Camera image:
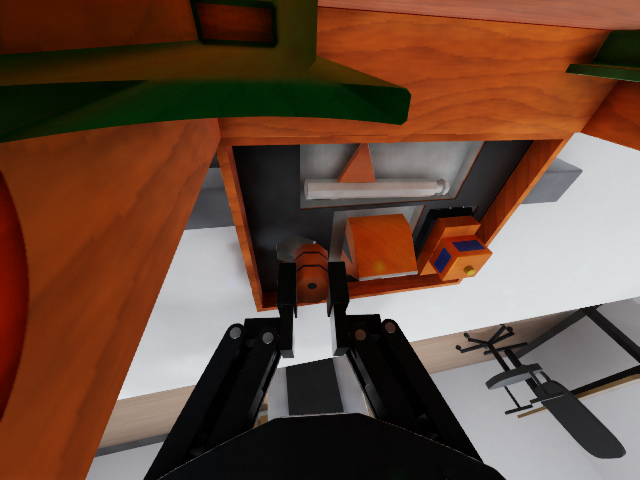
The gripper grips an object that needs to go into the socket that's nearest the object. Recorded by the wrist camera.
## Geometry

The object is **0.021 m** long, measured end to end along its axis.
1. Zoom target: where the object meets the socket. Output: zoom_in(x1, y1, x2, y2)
zoom_in(240, 190, 370, 320)
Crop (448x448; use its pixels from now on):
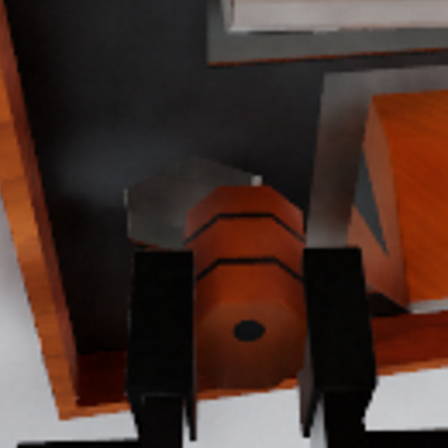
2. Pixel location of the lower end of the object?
(243, 227)
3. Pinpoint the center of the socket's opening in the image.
(195, 211)
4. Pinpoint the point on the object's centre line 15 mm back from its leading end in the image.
(247, 310)
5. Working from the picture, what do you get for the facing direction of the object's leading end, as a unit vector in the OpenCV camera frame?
[-0.06, -0.59, 0.80]
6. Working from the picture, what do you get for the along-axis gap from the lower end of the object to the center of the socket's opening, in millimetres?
4.1
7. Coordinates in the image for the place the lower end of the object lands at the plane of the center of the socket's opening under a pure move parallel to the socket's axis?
(238, 205)
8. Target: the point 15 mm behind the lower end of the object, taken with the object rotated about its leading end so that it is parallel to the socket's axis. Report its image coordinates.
(262, 319)
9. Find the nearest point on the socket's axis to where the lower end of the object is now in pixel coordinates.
(198, 233)
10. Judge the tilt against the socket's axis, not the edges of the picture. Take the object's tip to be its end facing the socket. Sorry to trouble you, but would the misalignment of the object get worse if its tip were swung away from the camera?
Yes
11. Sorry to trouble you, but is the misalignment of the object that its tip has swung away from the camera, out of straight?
Yes
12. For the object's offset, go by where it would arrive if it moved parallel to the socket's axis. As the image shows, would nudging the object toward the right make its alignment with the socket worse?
Yes
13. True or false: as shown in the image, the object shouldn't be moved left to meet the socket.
False
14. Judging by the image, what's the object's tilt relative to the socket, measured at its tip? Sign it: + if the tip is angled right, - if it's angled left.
6°
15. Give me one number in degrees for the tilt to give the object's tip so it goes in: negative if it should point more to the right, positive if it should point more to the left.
+6°
